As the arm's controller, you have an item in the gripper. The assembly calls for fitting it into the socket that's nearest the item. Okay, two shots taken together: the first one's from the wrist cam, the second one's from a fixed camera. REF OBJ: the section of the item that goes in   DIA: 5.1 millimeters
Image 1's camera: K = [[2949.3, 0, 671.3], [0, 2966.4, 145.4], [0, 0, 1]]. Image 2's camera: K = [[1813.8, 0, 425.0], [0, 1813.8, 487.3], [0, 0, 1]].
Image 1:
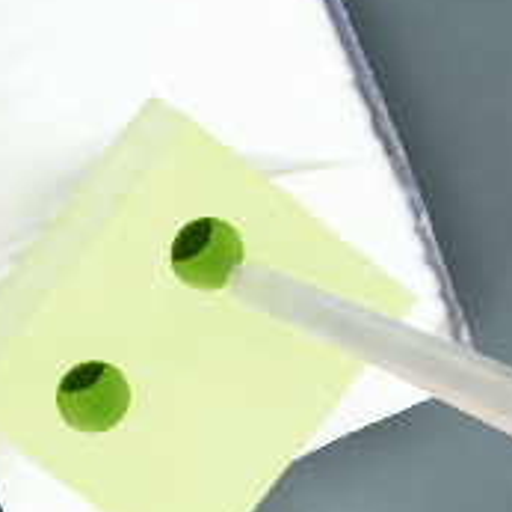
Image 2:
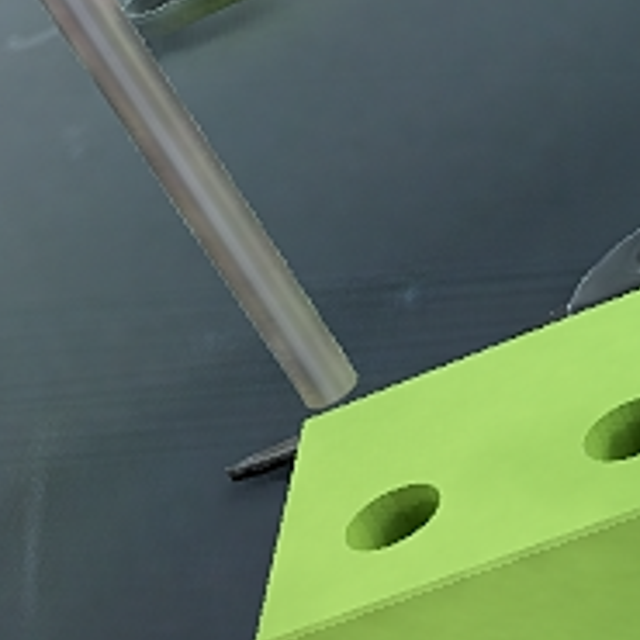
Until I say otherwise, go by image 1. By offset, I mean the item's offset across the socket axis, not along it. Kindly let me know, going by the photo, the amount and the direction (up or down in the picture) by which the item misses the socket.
Down, 2 mm
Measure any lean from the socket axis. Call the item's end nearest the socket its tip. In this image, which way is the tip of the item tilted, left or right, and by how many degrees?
Left, 3 degrees
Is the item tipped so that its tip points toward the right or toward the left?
Its tip points toward the left.
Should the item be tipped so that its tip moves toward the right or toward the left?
Its tip should move toward the right.
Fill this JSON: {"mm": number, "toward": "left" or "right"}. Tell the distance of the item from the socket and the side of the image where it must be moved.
{"mm": 3, "toward": "left"}
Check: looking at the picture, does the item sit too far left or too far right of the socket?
Too far right
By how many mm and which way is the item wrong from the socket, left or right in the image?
3 mm right
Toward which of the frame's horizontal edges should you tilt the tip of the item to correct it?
Toward the top edge
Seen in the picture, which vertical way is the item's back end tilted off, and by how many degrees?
Up, 2°
